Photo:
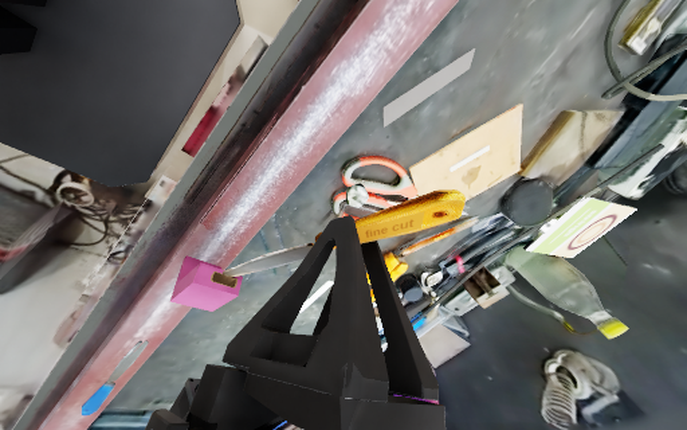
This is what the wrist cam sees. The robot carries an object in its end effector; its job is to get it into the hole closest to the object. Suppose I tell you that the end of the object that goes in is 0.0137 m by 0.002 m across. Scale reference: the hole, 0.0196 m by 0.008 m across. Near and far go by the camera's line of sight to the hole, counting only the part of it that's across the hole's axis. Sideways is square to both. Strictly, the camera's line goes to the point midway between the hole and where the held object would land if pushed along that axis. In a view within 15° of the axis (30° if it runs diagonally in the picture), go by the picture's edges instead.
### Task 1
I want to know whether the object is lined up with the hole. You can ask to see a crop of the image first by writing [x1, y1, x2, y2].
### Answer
[150, 180, 290, 320]
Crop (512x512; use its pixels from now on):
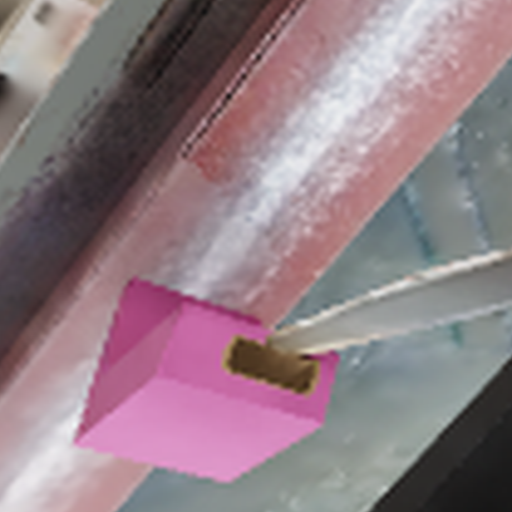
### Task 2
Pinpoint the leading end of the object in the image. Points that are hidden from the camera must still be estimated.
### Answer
(274, 346)
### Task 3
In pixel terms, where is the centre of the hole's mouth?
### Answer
(272, 366)
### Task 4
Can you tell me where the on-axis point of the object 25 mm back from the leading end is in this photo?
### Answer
(337, 328)
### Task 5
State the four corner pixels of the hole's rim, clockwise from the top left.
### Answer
(235, 336), (317, 362), (308, 394), (224, 369)
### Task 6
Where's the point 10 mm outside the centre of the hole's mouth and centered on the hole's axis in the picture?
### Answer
(293, 351)
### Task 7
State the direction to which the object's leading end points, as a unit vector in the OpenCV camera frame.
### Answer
[-0.79, 0.29, 0.54]
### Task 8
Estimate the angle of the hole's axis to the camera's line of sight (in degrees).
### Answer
30
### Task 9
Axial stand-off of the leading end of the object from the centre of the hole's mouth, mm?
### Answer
3 mm
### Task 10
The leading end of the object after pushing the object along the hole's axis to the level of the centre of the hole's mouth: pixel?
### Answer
(269, 350)
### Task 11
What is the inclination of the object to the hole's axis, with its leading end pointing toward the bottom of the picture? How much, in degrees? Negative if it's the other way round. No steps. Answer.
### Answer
-11
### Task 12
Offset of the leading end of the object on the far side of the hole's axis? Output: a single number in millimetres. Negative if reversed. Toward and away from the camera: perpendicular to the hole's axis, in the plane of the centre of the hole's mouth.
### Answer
2
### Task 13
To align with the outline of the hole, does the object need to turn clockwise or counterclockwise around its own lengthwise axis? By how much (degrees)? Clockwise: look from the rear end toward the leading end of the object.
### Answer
1 deg counterclockwise
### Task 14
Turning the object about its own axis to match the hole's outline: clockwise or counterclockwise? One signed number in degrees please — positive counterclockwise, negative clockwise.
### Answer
1
